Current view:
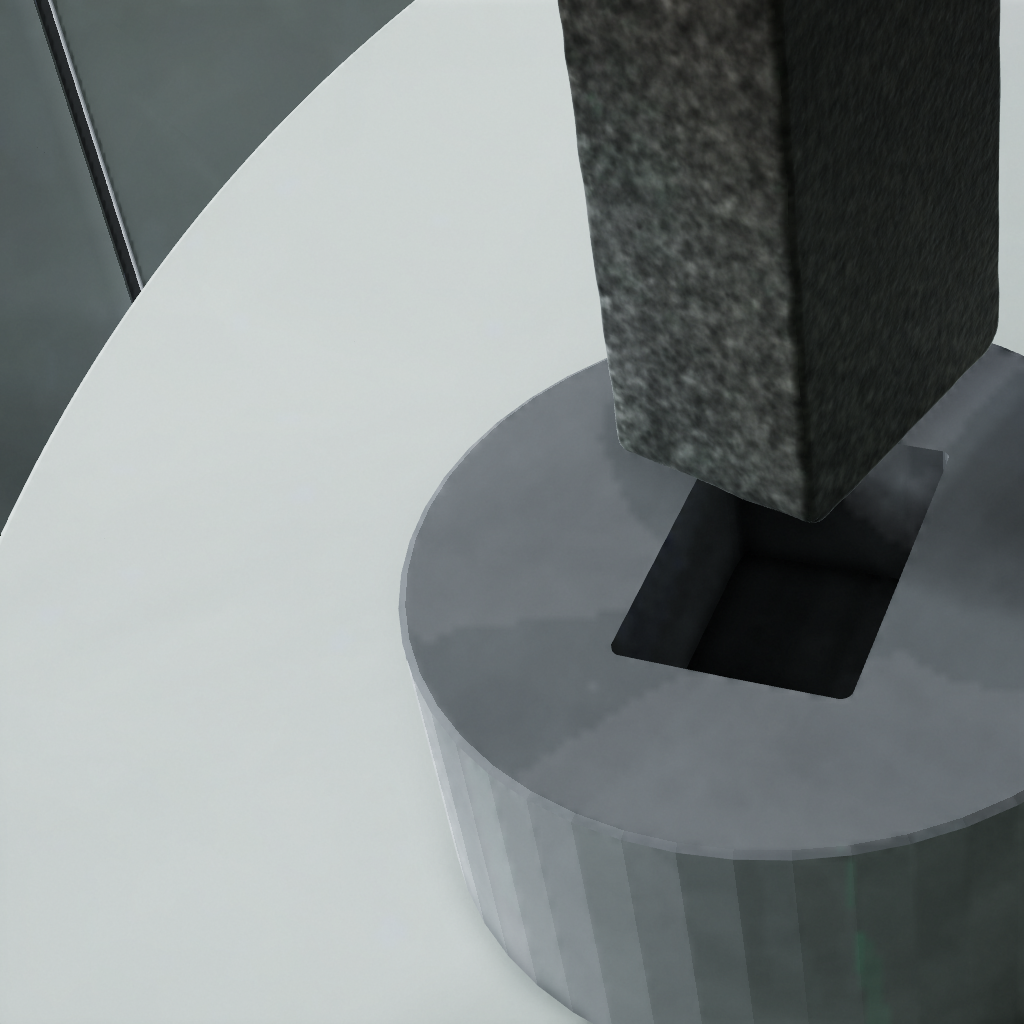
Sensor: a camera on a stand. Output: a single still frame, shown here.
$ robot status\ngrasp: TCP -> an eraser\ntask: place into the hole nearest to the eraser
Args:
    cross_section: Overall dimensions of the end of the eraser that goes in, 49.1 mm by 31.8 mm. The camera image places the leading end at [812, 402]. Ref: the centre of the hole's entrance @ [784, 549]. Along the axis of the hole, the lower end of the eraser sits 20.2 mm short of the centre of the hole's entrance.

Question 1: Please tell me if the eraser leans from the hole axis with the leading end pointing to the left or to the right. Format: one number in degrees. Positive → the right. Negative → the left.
-1

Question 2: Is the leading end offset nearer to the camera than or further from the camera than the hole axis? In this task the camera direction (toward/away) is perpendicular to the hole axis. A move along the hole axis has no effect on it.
Further

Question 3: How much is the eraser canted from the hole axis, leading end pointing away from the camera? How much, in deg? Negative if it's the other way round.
-1

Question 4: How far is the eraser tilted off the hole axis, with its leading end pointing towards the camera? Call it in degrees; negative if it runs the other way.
1

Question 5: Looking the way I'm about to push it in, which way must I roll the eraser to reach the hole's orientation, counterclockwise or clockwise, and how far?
Counterclockwise, 16°.

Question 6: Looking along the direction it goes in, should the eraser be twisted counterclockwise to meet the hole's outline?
Yes.
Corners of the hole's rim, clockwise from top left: [728, 418], [951, 451], [849, 701], [605, 653]
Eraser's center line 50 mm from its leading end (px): [792, 84]
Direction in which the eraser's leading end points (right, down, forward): [0.14, 0.75, 0.64]
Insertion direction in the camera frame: [0.15, 0.74, 0.65]
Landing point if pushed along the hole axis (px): [820, 511]
